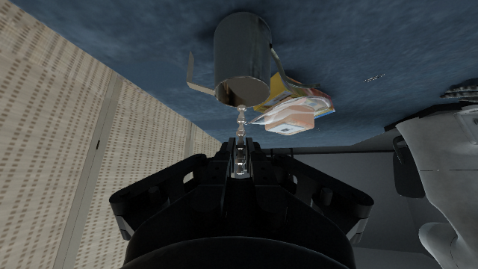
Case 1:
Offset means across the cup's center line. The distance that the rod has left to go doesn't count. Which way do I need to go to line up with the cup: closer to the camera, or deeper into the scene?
Closer to the camera.
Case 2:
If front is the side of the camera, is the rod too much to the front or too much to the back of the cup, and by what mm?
Too much to the back, 11.1 mm.
